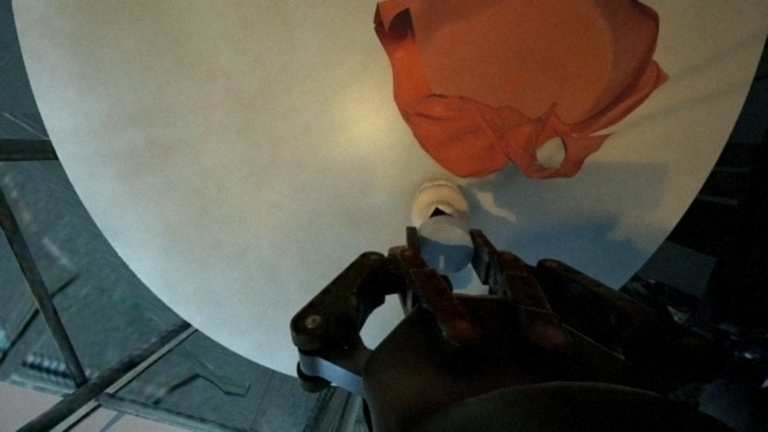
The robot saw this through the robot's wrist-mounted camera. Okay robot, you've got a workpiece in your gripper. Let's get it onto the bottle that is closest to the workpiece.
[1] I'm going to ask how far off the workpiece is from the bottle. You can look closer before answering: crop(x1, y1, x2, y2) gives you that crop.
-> crop(400, 180, 510, 290)
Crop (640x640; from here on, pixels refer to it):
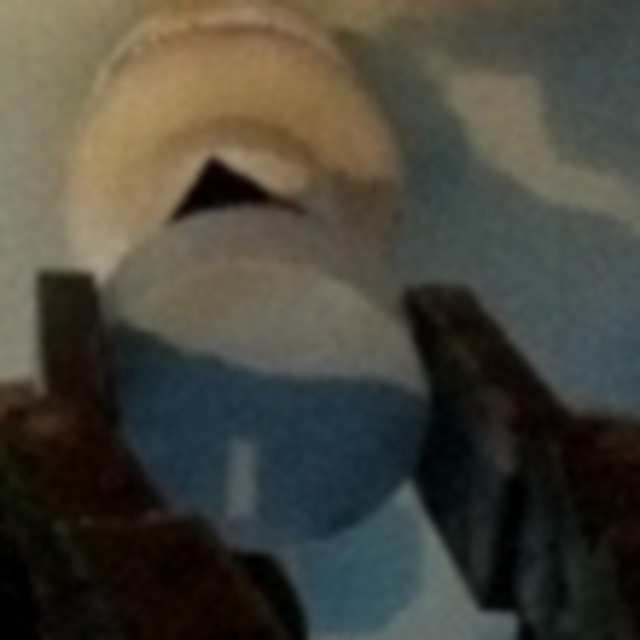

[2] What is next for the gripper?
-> Tilt the workpiece's rear end 8° toward the viewer, pivoting on its leading end. Shift the workpiece 0.24 cm toward the viewer. Then slide it straight on.

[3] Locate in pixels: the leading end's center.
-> (244, 348)

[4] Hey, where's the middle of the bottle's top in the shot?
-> (233, 249)

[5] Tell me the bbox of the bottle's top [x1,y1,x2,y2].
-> [128, 148, 342, 346]

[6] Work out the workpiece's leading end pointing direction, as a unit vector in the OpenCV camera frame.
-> [0.16, -0.41, 0.90]

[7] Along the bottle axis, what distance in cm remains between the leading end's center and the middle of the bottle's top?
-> Unclear from this far: roughly 2.20 to 4.30 cm. A closer look would settle it.

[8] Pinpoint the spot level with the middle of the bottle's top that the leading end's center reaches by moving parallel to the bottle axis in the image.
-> (236, 264)

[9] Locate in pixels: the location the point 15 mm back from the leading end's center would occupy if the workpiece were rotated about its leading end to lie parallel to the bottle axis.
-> (248, 396)

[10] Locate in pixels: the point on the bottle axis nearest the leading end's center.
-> (240, 330)

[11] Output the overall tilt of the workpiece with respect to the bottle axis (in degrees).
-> 8°
